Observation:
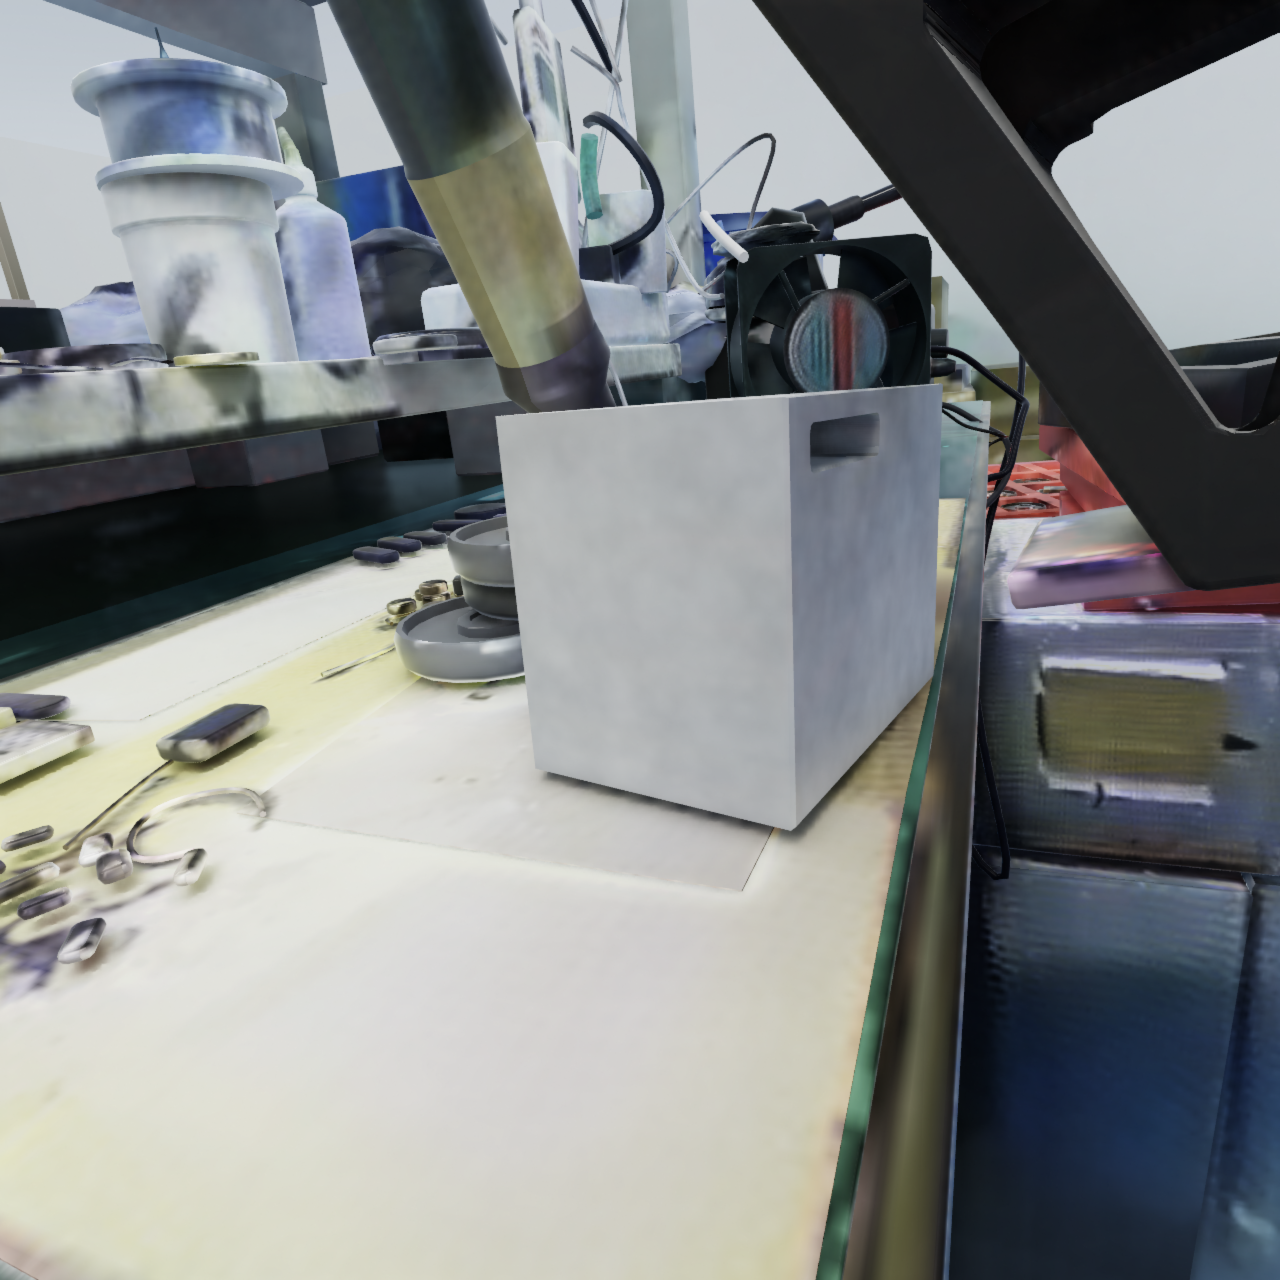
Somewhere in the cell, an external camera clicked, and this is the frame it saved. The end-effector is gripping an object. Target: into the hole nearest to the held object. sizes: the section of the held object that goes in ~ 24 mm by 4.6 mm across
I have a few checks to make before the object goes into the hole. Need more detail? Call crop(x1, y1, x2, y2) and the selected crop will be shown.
crop(690, 330, 1280, 920)
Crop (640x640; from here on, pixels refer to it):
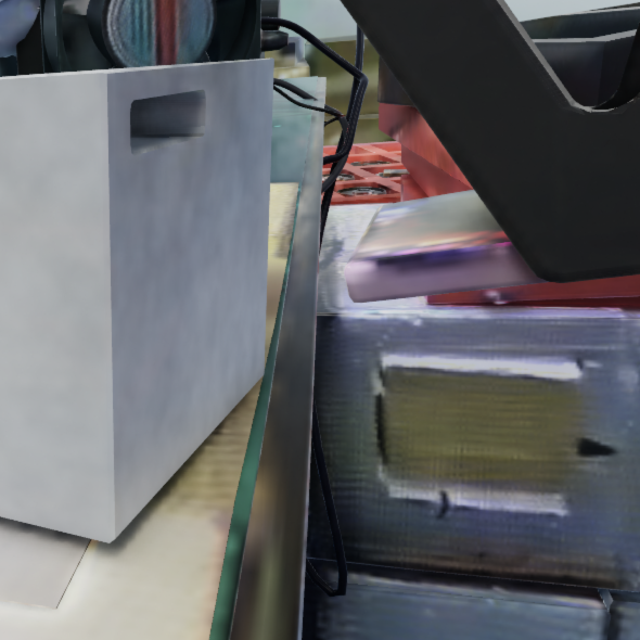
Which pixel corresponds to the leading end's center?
(363, 251)
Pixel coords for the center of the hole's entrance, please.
(171, 120)
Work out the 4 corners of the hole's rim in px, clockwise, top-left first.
(130, 100), (205, 89), (205, 135), (130, 156)
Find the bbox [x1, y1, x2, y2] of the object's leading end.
[339, 204, 382, 307]
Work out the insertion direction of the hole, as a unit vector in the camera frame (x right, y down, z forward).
[-0.83, -0.10, 0.55]
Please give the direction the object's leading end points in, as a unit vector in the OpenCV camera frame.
[-0.79, 0.10, 0.60]
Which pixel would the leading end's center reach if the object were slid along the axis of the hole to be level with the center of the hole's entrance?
(184, 243)
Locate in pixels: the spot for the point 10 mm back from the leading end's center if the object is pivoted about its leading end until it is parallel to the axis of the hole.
(461, 256)
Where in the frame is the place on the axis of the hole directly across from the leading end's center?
(363, 113)
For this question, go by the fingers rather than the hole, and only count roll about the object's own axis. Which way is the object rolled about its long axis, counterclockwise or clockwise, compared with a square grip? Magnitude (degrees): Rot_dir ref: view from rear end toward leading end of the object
counterclockwise, 11°
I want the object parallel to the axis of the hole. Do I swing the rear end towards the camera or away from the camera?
away
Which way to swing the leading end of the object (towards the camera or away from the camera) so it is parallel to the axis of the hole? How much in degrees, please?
towards, 2°
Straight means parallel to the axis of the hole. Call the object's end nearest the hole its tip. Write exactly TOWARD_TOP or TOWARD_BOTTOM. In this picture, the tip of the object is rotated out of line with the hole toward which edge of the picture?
TOWARD_BOTTOM
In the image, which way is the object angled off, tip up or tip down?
Tip down
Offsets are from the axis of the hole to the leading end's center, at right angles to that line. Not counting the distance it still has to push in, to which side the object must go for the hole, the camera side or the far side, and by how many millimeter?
To the camera side, 7 mm.
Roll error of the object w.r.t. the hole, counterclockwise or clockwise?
counterclockwise
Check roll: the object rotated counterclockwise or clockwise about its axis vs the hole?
counterclockwise
